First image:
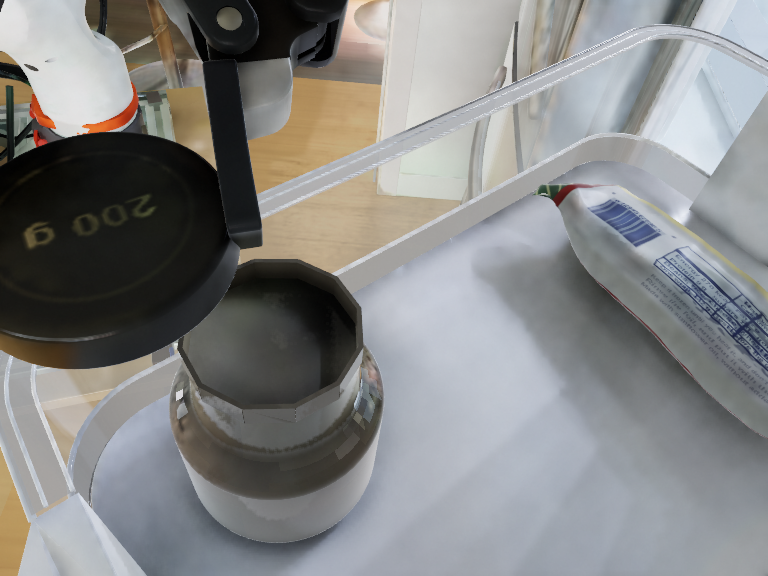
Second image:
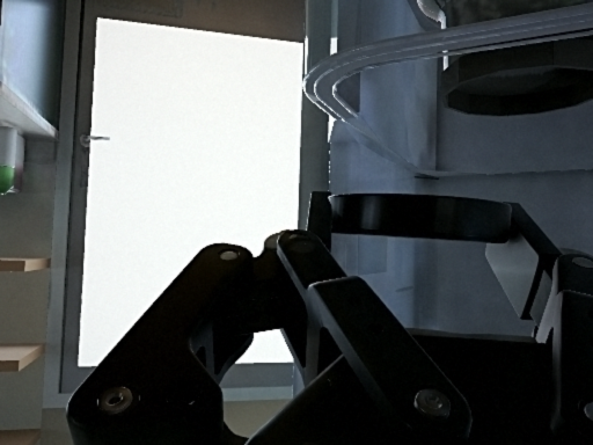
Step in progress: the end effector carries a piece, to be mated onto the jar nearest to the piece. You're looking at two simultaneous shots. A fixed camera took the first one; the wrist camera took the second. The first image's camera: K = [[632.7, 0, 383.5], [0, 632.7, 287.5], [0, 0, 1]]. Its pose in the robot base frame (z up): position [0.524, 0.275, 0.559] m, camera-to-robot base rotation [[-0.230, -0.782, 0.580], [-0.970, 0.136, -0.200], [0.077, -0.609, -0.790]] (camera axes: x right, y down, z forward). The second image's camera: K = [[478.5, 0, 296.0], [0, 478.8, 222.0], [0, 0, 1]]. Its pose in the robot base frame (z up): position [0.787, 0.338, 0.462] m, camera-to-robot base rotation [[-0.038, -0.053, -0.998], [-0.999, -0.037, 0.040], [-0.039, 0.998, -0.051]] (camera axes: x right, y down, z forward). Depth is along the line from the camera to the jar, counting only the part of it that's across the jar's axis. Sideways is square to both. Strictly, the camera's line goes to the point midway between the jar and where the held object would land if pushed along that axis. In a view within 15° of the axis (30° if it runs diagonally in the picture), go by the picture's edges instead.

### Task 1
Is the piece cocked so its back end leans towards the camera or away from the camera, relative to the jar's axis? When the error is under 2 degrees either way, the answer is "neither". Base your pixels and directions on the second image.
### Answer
neither
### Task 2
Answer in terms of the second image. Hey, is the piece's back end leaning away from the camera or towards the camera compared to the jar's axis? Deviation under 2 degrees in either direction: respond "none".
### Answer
none
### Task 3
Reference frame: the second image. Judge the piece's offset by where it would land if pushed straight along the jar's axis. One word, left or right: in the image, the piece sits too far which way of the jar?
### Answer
left
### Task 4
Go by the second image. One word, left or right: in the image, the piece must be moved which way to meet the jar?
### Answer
right
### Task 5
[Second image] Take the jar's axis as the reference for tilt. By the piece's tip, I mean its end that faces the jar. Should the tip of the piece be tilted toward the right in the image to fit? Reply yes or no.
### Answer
no
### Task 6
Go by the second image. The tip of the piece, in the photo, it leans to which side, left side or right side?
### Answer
right
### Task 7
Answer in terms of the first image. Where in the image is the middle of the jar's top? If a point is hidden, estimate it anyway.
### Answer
(272,327)
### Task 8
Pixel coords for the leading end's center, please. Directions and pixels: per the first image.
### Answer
(108,255)
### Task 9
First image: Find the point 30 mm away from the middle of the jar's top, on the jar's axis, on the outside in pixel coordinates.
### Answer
(265,258)
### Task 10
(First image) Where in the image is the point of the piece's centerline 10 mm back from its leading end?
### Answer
(94,226)
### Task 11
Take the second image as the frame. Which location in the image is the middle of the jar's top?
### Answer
(521,95)
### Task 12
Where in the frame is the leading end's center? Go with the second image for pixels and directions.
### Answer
(414,202)
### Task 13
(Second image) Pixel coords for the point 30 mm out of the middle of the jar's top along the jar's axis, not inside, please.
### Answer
(520,184)
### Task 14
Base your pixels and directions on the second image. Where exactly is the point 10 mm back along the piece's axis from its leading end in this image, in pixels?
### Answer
(413,232)
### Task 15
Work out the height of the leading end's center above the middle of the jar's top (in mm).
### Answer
37
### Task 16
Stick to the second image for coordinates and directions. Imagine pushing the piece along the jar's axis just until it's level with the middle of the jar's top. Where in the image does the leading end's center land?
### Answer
(417,92)
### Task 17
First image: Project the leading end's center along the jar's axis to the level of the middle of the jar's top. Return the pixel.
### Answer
(144,343)
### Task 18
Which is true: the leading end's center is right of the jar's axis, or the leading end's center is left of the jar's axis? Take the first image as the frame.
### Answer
left
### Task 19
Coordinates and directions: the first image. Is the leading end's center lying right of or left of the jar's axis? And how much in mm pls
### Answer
34 mm left
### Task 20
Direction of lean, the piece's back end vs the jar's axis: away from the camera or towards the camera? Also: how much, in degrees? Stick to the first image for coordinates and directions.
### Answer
1 degree towards
